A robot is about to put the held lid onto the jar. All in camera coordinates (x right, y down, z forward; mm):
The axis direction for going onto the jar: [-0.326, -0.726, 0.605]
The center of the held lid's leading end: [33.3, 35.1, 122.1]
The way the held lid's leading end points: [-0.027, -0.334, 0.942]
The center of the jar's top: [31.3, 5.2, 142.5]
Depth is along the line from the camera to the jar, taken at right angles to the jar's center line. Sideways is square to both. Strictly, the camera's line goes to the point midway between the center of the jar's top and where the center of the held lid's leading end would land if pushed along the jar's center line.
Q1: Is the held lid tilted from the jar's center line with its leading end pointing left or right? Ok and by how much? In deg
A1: 1° right

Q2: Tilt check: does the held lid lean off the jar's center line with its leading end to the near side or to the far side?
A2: Far side

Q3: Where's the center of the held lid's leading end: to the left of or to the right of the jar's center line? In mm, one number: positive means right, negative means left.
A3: -10.4
